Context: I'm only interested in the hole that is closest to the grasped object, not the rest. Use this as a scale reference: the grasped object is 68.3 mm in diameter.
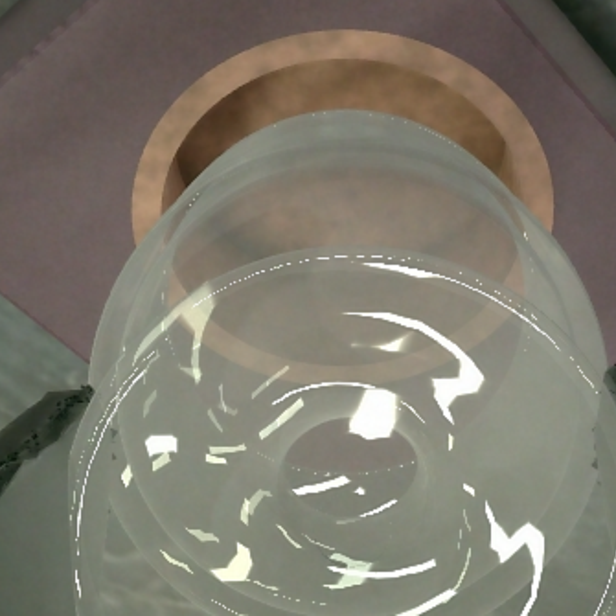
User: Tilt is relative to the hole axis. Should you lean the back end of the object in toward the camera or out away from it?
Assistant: away
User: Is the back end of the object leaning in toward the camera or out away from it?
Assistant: toward
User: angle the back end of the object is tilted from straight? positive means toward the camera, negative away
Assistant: +24.3°
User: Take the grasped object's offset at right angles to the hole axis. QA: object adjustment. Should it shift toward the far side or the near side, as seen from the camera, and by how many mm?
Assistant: Near side, 0.8 mm
